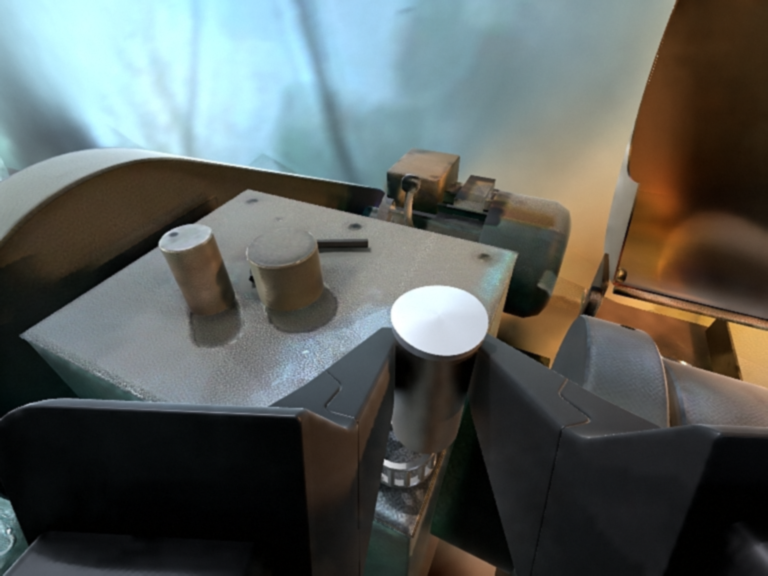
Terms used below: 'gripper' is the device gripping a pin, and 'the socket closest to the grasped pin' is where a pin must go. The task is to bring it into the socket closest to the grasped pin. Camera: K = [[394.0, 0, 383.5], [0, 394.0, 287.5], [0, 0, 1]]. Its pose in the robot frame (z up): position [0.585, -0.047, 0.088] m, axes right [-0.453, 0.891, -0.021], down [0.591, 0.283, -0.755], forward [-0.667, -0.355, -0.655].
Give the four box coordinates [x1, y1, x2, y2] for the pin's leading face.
[391, 394, 458, 454]
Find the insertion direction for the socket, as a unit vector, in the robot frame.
[0.00, 0.00, -1.00]
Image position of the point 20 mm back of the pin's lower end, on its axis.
(430, 383)
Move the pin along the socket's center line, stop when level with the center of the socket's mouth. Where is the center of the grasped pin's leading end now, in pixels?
(423, 441)
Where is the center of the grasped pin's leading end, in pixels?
(424, 422)
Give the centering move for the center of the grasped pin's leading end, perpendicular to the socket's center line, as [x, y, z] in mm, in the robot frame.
[0.3, -7.7, 0.0]
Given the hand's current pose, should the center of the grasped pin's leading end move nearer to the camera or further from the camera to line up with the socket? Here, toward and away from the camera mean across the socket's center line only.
further
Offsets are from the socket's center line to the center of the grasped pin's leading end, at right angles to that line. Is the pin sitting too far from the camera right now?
No
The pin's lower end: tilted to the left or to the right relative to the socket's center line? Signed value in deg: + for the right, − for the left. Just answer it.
-1
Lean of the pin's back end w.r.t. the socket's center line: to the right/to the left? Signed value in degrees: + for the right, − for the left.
1
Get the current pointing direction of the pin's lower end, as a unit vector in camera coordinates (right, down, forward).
[0.00, 0.75, 0.66]
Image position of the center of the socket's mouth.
(400, 432)
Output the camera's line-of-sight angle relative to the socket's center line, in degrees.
29
